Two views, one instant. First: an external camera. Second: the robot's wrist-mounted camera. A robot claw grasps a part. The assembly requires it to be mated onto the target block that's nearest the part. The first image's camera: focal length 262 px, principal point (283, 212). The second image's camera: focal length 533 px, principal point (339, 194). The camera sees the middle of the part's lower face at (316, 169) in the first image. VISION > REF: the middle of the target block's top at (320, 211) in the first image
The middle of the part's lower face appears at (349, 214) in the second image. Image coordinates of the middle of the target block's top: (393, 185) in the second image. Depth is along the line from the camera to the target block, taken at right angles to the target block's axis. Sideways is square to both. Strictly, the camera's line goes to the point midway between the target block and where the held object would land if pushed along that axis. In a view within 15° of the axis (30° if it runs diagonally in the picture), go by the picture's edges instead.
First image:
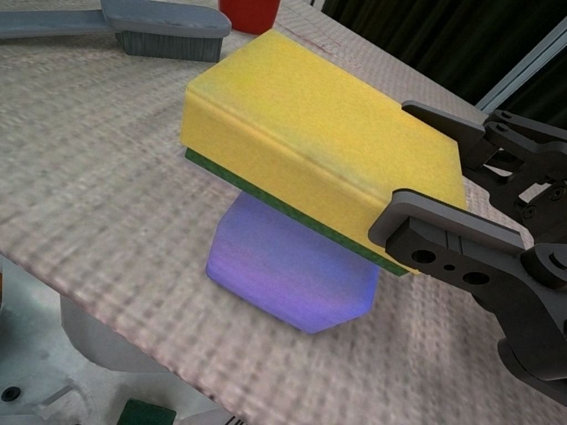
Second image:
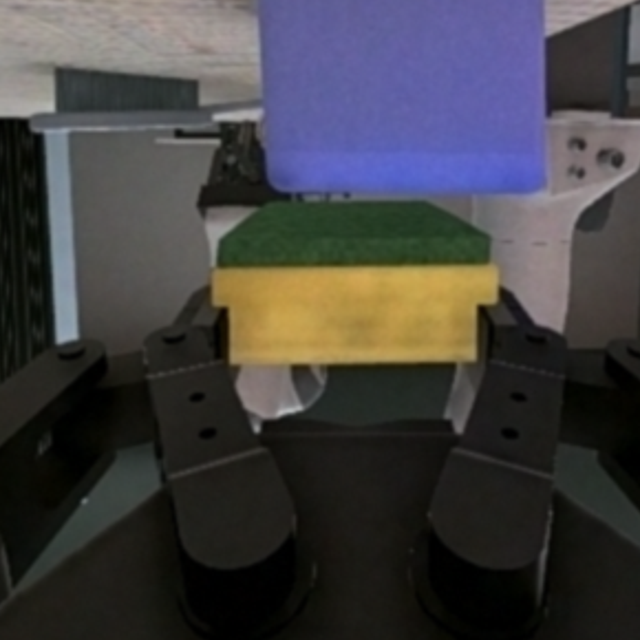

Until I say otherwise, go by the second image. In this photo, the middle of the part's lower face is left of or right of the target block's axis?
left
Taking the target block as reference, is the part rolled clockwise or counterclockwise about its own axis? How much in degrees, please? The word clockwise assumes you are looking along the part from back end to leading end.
2° counterclockwise
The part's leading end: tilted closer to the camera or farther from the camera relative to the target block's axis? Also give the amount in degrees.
0°
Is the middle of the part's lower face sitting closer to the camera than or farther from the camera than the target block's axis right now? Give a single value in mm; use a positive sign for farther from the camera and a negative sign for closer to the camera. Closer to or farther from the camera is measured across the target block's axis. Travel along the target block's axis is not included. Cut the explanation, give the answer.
10.3
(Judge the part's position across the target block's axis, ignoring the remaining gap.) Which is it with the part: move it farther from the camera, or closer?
Move it closer to the camera, 10.3 mm.
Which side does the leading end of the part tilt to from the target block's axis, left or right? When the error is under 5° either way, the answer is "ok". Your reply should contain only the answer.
ok
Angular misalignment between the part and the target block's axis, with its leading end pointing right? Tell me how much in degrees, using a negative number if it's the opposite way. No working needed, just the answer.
-1
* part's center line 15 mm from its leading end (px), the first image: (331, 145)
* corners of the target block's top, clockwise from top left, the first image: (284, 139), (391, 203), (371, 316), (216, 224)
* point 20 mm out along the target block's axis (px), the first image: (342, 183)
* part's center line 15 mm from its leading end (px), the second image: (350, 259)
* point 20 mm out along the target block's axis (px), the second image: (392, 250)
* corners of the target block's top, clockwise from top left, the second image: (286, 178), (470, 179), (552, 197), (272, 195)
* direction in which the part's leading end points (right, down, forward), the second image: [-0.01, -1.00, -0.08]
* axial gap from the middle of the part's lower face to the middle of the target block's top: 10.3 mm
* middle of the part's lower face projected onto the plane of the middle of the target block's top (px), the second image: (350, 183)
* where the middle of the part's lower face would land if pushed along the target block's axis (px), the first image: (307, 183)
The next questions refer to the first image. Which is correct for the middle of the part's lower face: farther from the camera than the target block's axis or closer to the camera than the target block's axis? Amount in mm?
11.2 mm farther
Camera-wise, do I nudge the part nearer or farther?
nearer
